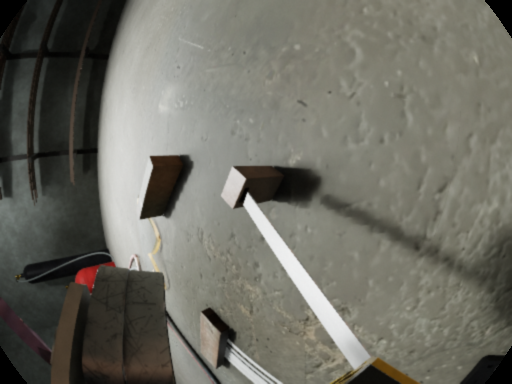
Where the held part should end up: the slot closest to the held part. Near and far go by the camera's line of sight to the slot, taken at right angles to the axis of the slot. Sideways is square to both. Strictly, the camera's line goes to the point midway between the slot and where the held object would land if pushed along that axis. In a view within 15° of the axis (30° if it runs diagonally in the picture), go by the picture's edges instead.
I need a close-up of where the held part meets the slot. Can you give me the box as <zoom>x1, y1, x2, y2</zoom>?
<zoom>190, 150, 290, 250</zoom>
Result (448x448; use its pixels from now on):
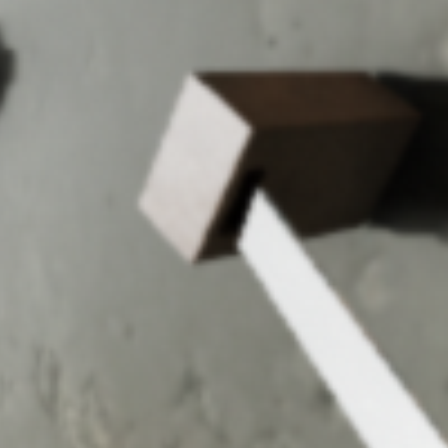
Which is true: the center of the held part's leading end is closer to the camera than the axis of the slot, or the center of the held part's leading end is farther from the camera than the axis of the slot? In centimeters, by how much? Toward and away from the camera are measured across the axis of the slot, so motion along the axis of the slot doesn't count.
closer, 0.66 cm
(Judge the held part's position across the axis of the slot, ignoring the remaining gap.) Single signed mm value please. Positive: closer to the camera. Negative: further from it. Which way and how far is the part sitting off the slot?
6.6
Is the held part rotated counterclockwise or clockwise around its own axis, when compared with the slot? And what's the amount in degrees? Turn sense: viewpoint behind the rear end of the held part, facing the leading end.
Can't tell exactly from this view: probably between 6° clockwise and 26° counterclockwise. I'd look again from closer, or from another side.
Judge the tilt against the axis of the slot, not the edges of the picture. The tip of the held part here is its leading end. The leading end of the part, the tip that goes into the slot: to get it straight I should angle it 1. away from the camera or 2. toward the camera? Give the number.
2
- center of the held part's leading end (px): (251, 218)
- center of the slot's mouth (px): (241, 202)
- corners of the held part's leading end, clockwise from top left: (257, 189), (265, 190), (245, 246), (238, 245)
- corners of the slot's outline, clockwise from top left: (246, 170), (267, 167), (237, 233), (216, 237)
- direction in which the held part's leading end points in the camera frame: [-0.38, -0.47, 0.80]
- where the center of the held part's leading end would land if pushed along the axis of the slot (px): (227, 195)
